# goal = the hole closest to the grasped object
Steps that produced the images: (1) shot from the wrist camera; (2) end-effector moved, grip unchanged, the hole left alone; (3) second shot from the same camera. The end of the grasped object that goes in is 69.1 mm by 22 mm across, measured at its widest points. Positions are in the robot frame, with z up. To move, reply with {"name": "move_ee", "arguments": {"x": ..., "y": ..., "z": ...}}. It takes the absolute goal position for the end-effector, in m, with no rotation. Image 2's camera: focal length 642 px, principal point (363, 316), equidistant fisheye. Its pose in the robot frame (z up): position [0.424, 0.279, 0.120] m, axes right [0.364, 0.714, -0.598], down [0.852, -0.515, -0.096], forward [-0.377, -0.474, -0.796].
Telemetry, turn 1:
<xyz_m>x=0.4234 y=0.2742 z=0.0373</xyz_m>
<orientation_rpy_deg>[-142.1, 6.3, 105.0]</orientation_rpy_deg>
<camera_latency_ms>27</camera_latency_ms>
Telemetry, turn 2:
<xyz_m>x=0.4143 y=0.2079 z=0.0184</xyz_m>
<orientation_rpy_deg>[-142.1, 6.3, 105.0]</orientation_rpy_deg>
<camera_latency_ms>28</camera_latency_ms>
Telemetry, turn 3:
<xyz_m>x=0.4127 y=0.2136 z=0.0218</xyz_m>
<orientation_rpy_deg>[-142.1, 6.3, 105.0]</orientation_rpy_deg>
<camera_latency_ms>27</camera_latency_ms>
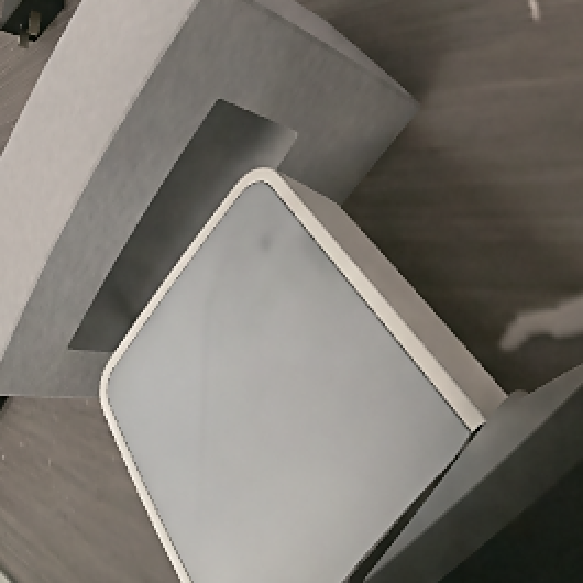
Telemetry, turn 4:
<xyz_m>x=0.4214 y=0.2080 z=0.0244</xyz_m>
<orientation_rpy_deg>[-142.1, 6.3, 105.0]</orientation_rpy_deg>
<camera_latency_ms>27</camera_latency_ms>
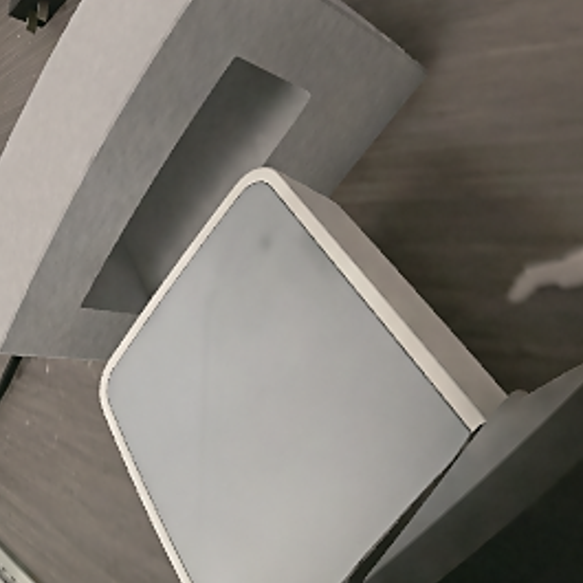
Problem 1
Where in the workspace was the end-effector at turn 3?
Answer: x=0.4127 y=0.2136 z=0.0218
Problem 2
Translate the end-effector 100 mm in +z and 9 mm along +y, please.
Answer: {"name": "move_ee", "arguments": {"x": 0.4214, "y": 0.2170, "z": 0.1244}}
